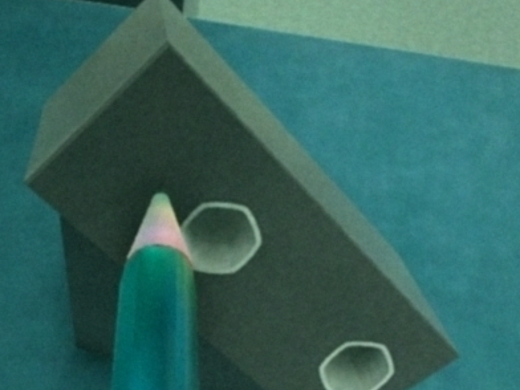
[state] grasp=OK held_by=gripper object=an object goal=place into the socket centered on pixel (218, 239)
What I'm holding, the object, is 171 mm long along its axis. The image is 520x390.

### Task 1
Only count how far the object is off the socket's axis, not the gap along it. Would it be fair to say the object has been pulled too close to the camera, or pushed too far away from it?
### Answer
pulled

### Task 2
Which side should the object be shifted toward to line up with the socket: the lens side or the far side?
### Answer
the far side

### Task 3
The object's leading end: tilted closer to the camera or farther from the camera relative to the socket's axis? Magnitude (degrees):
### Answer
Closer, 8 degrees

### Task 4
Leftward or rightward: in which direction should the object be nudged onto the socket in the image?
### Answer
Rightward

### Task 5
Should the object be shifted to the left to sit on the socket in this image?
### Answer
No

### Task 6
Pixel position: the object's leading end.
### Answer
[161, 184]

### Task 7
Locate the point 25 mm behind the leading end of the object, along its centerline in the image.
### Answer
[156, 339]

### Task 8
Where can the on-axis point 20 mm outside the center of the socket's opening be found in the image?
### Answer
[240, 336]

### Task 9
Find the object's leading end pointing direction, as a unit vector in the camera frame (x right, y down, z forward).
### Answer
[0.04, -0.68, 0.74]

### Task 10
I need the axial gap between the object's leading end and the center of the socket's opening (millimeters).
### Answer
1.2 mm

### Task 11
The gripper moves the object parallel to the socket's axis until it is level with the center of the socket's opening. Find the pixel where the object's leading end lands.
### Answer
[160, 180]

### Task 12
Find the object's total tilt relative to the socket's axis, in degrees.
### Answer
9 degrees
